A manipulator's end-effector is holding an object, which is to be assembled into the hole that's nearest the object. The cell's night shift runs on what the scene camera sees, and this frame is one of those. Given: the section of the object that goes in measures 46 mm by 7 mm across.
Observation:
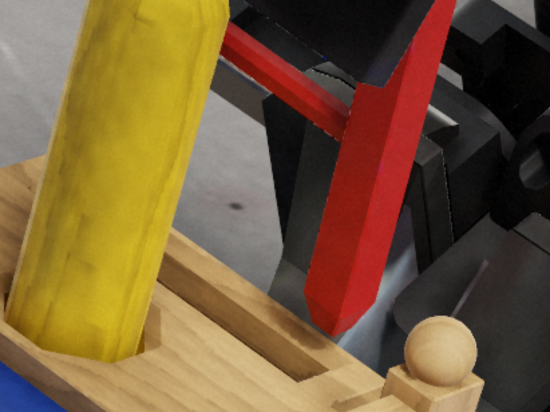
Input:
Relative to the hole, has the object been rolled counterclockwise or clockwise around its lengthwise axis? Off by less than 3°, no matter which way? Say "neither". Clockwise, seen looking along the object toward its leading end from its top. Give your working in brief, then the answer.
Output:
Across its leading end, its midline runs from [109, 159] to [344, 335]
Matched to the hole, that would run from [112, 158] to [342, 336]
So it's rolled about 1° counterclockwise
=> neither
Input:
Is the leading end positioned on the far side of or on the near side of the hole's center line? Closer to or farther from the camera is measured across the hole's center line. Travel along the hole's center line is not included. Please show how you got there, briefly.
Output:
Leading end at [225, 246], hole at [187, 274]
Gap along the axis ≈ 3.7 mm
Pushed straight in, it lands at [218, 270]
Its miss has a component of 12.7 px to the far side
Scale that way ≈ 3.77 px/mm
Offset = 12.7 / 3.77 = 3.4 mm
=> far side
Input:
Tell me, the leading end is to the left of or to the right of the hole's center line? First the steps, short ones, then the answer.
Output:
Leading end at [225, 246], hole at [187, 274]
Gap along the axis ≈ 3.7 mm
Pushed straight in, it lands at [218, 270]
Its miss has a component of 29.1 px right
Scale that way ≈ 7.58 px/mm
Offset = 29.1 / 7.58 = 3.8 mm
=> right
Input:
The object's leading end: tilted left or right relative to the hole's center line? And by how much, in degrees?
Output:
right, 2°
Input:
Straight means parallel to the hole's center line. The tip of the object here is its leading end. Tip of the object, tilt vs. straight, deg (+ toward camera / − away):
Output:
-7°
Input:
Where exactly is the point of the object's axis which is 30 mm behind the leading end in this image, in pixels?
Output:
[270, 64]
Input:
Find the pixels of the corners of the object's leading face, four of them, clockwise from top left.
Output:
[97, 165], [122, 154], [356, 329], [332, 342]
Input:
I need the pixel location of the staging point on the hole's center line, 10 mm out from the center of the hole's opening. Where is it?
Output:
[205, 210]
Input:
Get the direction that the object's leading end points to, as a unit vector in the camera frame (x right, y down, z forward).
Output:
[-0.17, 0.76, 0.63]
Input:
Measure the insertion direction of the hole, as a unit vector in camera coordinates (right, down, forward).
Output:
[-0.22, 0.82, 0.53]
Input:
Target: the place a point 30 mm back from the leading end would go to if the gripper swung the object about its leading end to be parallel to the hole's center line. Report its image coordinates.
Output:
[281, 51]
